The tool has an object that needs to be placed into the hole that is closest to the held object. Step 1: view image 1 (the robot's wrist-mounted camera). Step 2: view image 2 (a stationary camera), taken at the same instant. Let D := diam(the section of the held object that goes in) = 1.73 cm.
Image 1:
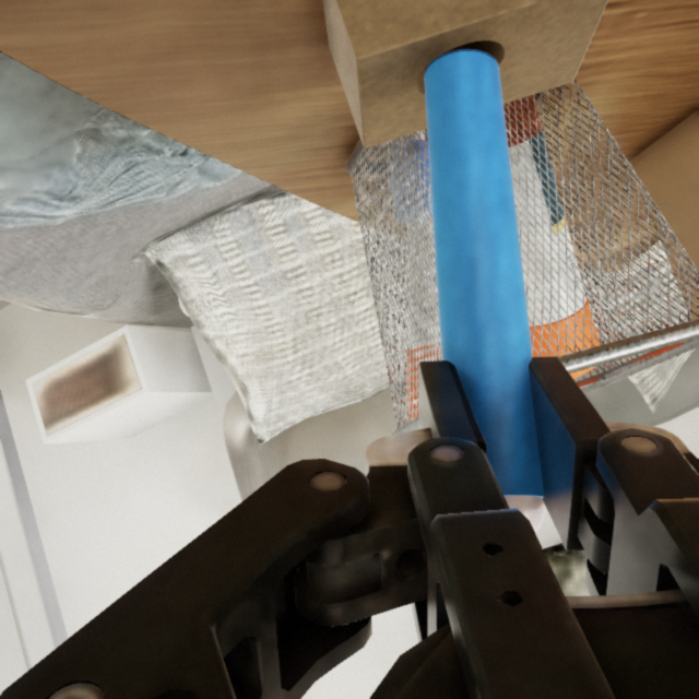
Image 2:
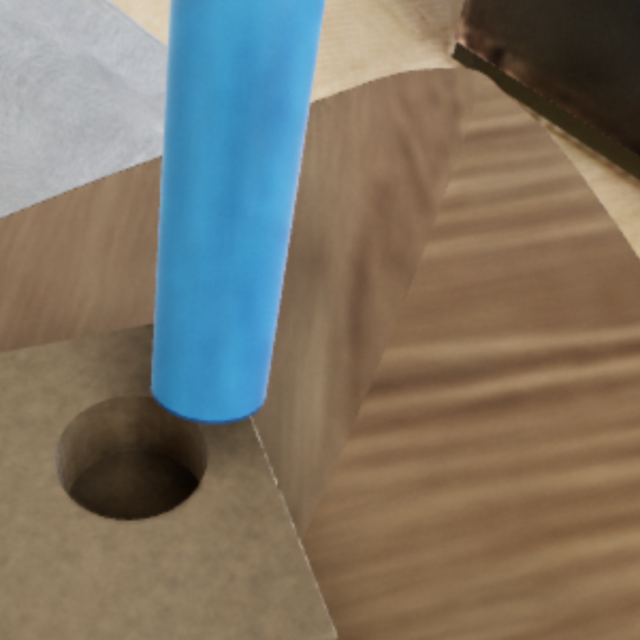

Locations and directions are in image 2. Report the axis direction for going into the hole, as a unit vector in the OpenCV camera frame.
[-0.06, 0.62, 0.79]
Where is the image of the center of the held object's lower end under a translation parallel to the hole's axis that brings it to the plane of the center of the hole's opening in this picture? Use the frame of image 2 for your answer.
(207,420)
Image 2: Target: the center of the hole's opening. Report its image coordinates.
(131,454)
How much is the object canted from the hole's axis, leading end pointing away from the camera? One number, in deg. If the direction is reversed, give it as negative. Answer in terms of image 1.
12
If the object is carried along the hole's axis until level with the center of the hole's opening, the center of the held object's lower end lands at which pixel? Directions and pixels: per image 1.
(450,45)
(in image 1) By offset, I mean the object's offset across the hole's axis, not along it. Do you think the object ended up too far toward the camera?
Yes
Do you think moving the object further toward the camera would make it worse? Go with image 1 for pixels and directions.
Yes
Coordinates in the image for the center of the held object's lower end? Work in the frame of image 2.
(208,390)
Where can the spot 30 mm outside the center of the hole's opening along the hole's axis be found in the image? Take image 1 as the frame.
(501,179)
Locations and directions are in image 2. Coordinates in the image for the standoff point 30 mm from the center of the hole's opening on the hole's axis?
(121,318)
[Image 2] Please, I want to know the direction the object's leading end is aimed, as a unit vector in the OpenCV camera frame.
[-0.11, 0.82, 0.57]
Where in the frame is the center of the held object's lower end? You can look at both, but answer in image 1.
(461,73)
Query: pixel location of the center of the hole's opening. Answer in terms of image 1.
(460,69)
